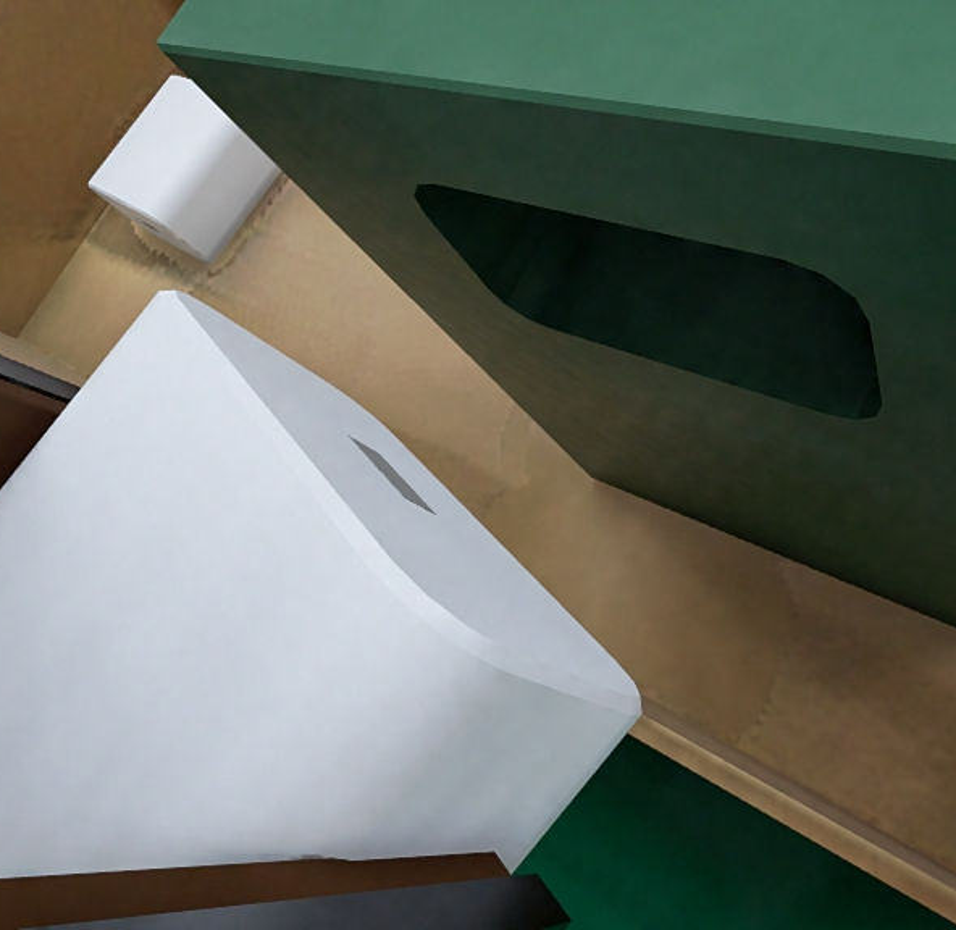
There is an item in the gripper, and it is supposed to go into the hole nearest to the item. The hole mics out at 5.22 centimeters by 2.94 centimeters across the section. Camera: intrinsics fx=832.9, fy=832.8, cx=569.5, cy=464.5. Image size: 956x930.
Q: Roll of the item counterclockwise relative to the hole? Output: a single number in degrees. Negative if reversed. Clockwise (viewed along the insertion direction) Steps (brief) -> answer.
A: Across its leading end, its midline runs from (251, 394) to (491, 531)
Matched to the hole, that would run from (262, 406) to (480, 520)
So it's rolled about 7° counterclockwise
Final answer: 7
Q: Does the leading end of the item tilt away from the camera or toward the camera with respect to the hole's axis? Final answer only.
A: toward
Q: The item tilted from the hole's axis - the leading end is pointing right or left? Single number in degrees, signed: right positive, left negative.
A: 10
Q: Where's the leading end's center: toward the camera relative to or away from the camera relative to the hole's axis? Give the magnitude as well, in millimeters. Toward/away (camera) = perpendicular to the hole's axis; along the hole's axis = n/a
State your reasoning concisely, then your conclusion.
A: Leading end at (391, 473), hole at (636, 302)
Gap along the axis ≈ 29.5 mm
Pushed straight in, it lands at (562, 176)
Its miss has a component of 70.9 px toward the camera
Scale that way ≈ 4.32 px/mm
Offset = 70.9 / 4.32 = 16.4 mm
Final answer: toward, 16.4 mm
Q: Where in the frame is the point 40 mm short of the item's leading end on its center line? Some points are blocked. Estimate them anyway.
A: (81, 858)
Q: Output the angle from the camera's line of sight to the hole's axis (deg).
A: 68°
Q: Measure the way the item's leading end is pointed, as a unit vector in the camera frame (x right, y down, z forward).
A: [0.63, -0.78, -0.01]
